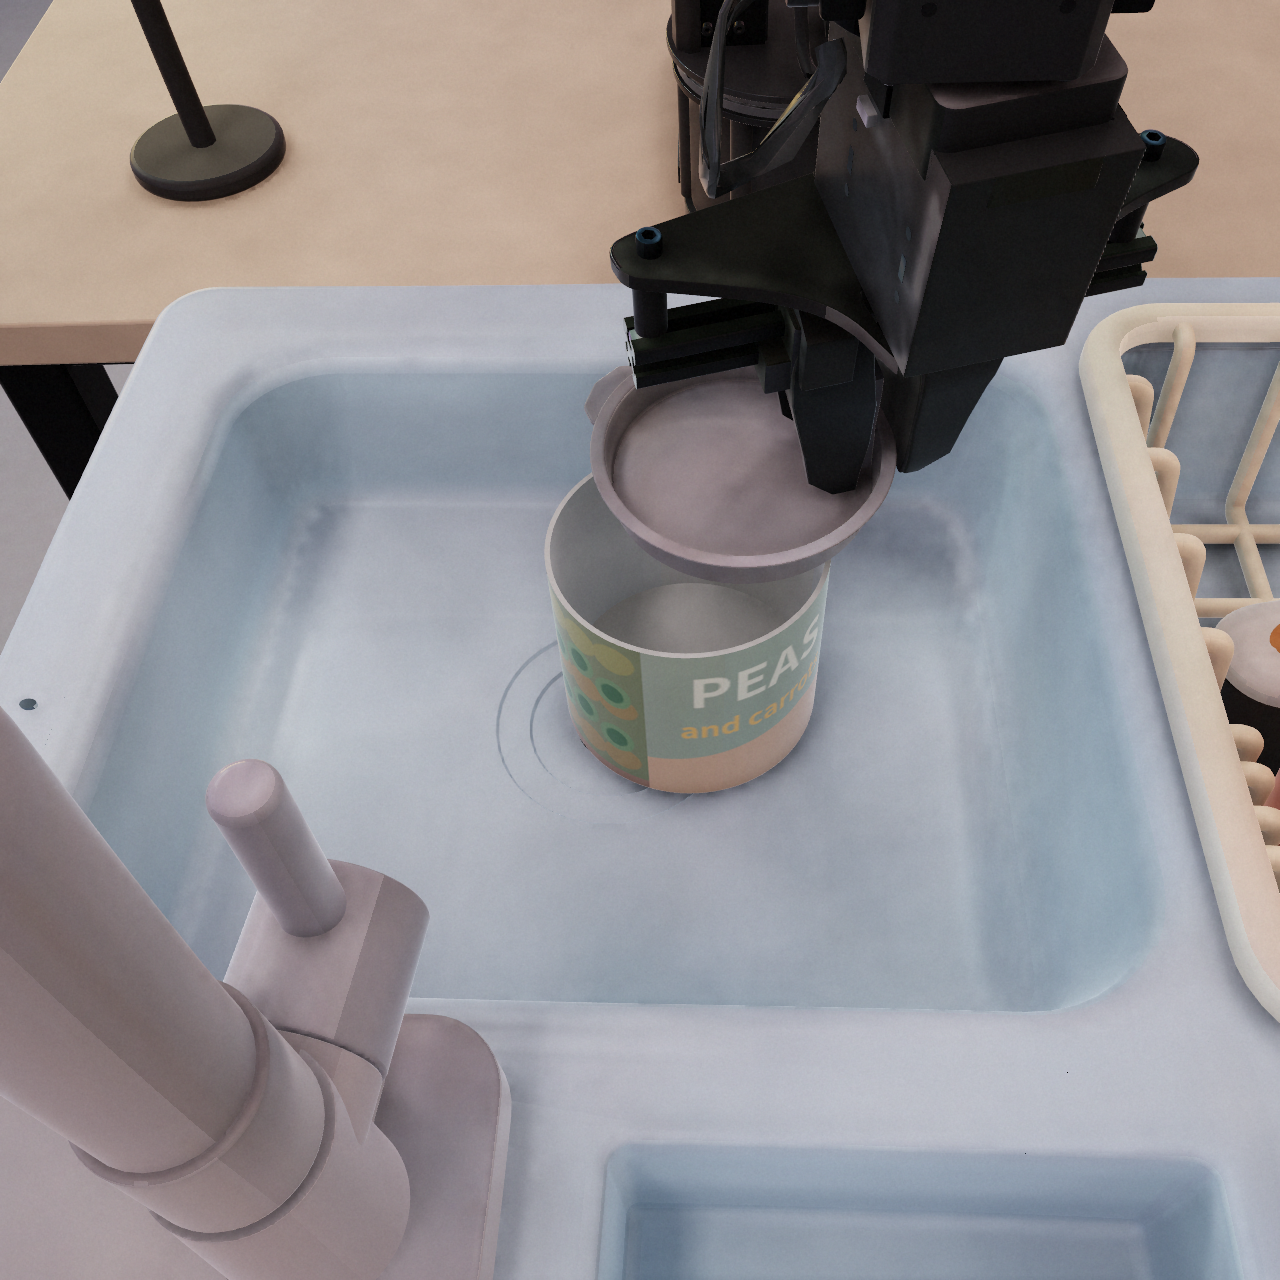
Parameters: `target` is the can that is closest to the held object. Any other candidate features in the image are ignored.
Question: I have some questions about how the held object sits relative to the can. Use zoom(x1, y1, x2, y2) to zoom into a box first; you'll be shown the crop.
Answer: zoom(400, 100, 1100, 800)
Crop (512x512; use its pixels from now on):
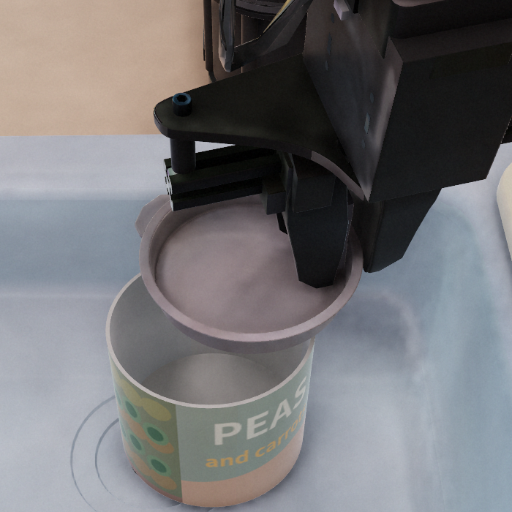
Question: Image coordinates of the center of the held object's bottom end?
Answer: [249, 276]
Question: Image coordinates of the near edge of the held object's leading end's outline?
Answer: [249, 354]
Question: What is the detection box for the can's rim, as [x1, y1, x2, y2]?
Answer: [108, 253, 311, 405]
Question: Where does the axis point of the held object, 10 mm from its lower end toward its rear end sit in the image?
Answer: [250, 253]
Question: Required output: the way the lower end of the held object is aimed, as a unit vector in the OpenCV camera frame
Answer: [0.04, 0.55, 0.83]
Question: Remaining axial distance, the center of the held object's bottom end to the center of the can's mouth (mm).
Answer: 3.6 mm
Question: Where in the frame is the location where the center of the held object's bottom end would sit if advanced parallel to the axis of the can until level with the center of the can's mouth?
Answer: [249, 284]
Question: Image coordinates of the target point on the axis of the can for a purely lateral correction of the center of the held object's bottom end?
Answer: [210, 315]
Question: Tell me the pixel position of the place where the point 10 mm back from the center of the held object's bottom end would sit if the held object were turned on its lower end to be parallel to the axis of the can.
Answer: [250, 252]
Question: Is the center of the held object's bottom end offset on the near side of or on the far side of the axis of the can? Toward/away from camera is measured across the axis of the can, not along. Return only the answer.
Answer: far side
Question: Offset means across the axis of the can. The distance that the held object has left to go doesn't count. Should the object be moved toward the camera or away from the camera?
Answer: toward the camera
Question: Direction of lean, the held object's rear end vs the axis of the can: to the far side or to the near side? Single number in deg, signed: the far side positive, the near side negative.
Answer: -4
